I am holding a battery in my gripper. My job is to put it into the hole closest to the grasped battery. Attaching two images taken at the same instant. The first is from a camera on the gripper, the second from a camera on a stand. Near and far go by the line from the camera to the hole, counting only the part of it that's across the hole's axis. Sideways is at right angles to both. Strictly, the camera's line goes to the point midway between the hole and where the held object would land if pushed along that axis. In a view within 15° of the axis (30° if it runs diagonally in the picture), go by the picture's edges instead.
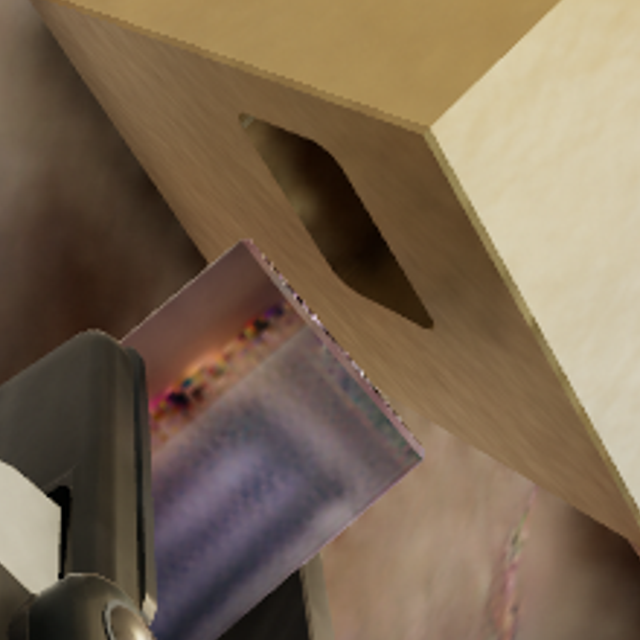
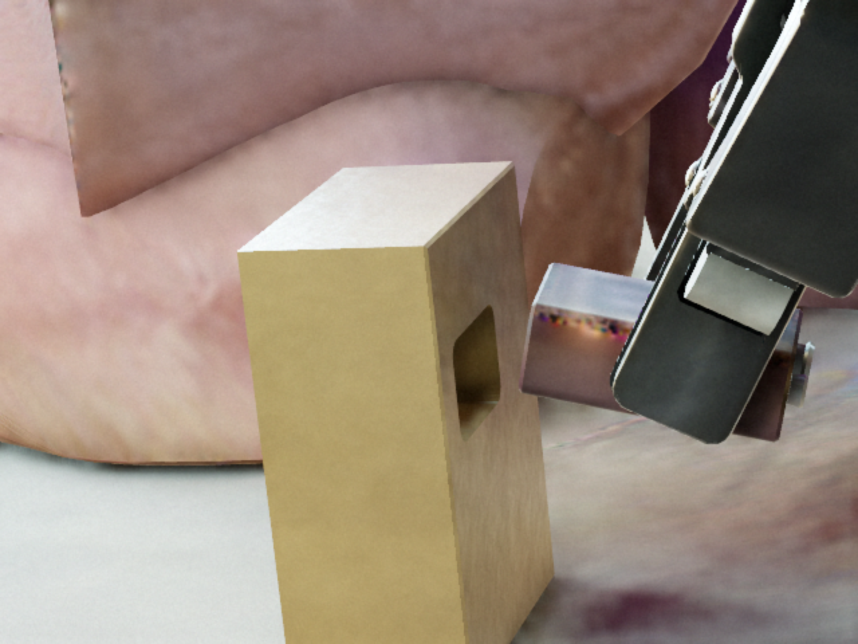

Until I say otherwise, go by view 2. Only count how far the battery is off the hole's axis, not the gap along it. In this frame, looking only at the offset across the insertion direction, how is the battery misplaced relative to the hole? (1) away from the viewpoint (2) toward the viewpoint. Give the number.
1

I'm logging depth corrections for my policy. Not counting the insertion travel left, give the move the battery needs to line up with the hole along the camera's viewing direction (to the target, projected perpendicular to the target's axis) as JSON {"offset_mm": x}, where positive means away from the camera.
{"offset_mm": -4}

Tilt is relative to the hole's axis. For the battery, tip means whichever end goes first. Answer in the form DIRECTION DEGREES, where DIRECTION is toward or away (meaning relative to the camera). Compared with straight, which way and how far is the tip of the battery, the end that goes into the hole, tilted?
toward 10

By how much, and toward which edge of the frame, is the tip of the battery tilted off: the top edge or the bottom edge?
12° toward the top edge

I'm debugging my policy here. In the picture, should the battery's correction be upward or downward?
Downward

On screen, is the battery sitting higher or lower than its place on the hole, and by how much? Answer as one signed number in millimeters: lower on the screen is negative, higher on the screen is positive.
+8 mm

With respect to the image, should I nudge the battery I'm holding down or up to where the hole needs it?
down
